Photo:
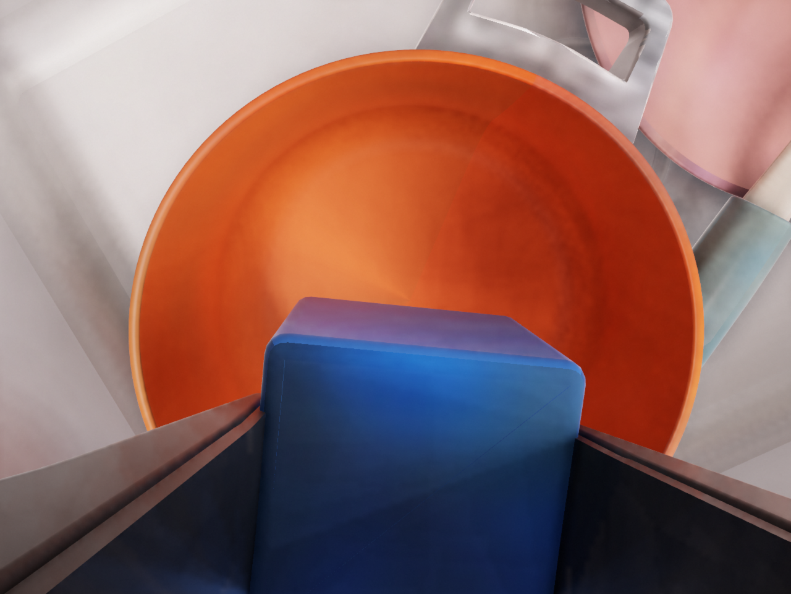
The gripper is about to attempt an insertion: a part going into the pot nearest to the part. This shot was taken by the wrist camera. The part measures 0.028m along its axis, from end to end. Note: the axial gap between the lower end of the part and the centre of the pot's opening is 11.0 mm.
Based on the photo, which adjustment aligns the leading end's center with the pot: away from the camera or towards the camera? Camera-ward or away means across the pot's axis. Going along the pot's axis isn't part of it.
Towards

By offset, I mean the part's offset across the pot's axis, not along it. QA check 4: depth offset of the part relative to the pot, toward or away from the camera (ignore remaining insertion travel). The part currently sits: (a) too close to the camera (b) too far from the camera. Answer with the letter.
b

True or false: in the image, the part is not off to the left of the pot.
False

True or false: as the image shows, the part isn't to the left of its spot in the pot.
False

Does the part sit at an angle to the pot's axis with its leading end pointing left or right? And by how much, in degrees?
Left, 3 degrees

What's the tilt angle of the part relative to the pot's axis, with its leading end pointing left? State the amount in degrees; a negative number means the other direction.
3

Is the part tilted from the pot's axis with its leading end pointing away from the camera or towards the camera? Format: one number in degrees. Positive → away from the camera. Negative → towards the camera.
2

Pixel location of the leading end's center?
(396, 411)

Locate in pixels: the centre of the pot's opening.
(415, 351)

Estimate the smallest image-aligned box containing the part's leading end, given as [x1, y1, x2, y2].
[278, 293, 516, 522]

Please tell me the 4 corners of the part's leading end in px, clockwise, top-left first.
(297, 293), (516, 315), (489, 522), (278, 505)

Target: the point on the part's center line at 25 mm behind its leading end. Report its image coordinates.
(410, 493)

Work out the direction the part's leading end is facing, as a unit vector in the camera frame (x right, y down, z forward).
[-0.05, -0.13, 0.99]

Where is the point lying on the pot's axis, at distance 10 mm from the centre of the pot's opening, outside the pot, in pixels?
(418, 370)

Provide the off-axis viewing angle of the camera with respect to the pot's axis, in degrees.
15 degrees

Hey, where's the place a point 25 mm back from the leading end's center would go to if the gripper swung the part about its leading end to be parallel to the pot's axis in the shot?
(396, 503)

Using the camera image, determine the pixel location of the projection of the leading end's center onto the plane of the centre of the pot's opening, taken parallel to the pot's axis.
(396, 385)
